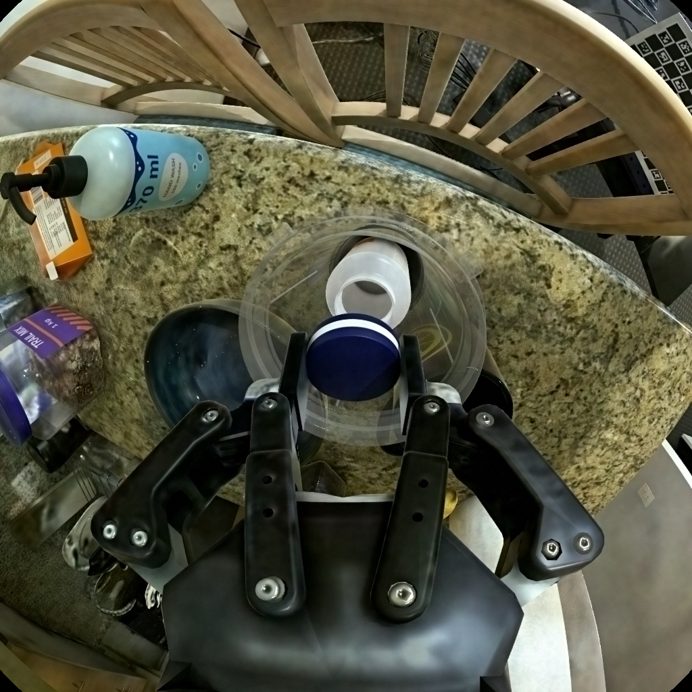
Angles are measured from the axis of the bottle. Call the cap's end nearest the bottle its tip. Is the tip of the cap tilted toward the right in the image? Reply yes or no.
no
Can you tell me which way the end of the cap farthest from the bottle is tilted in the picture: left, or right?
Right
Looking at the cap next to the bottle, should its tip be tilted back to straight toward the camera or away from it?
Its tip should be tilted back away from the camera.
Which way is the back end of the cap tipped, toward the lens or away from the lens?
Away from the lens
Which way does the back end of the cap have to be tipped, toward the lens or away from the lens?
Toward the lens
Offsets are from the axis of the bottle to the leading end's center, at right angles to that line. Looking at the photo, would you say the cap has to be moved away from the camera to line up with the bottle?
No
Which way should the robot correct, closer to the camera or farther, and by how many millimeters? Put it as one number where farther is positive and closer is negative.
-7 mm
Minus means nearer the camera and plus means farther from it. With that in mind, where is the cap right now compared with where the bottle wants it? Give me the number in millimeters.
+7 mm
